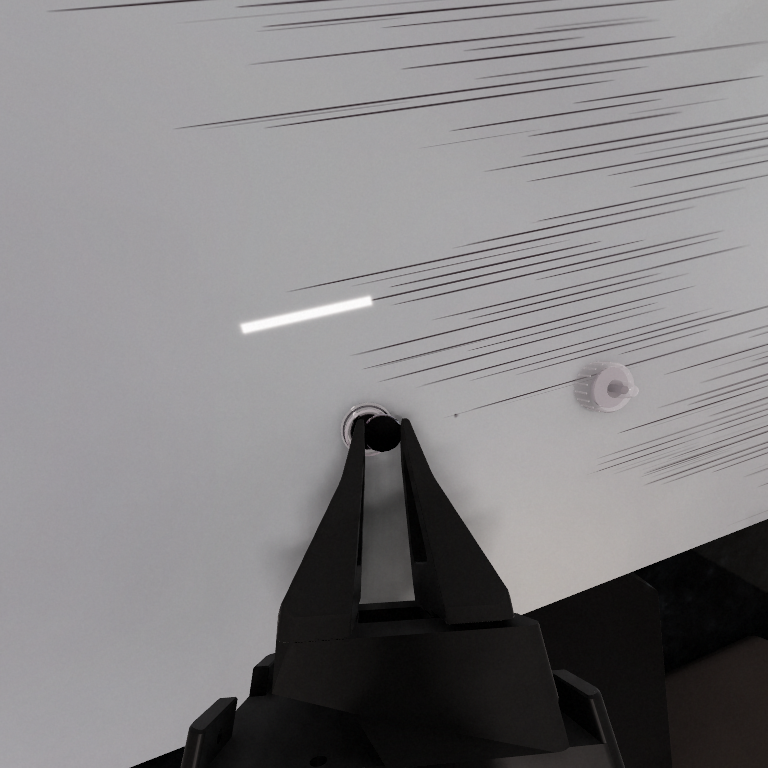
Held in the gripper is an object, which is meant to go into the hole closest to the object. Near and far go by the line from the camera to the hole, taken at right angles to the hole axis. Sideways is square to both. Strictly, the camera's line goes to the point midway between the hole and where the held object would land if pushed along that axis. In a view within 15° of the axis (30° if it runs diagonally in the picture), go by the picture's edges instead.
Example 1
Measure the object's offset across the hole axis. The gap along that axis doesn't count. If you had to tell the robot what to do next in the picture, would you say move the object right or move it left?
I'd say move it left.
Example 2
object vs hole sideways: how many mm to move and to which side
6.5 mm, left
